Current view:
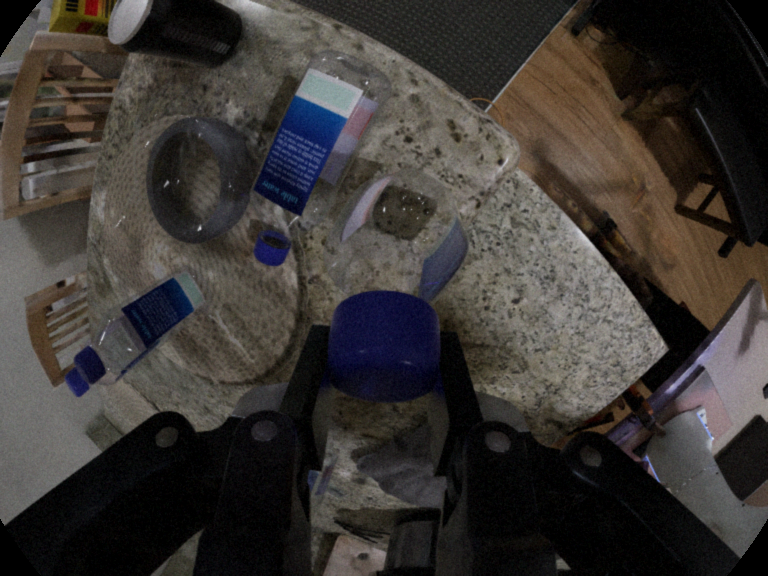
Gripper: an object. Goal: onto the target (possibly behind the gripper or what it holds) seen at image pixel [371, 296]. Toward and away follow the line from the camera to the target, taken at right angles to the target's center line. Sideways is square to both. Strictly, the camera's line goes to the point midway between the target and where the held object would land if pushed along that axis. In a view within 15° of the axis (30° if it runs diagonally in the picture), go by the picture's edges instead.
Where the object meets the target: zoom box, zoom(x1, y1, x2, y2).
zoom(300, 210, 500, 410)
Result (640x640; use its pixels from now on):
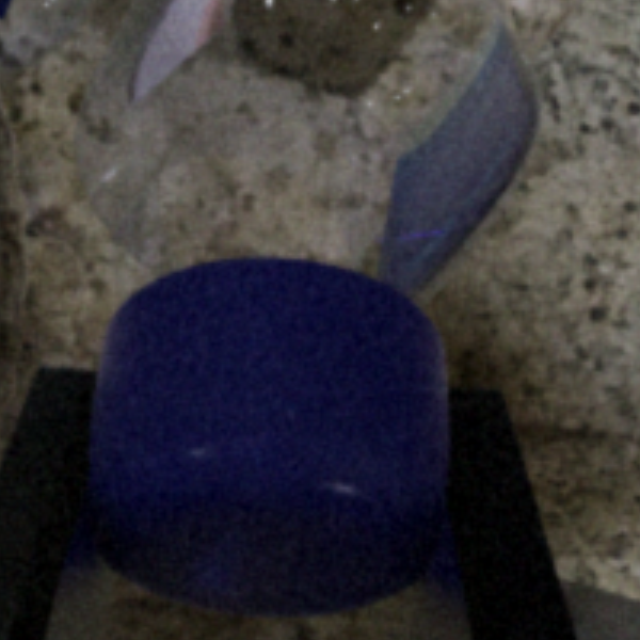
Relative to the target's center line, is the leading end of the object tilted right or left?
Left
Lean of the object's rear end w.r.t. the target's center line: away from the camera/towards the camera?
Away
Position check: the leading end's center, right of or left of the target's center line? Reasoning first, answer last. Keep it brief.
Leading end at (273, 365), target at (229, 276)
Gap along the axis ≈ 11.5 mm
Pushed straight on, it lands at (293, 308)
Its miss has a component of 71.2 px right
Scale that way ≈ 9.88 px/mm
Offset = 71.2 / 9.88 = 7.2 mm
Answer: Right
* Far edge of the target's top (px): (191, 373)
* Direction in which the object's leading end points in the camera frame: [0.05, -0.75, 0.66]
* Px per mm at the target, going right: 9.9
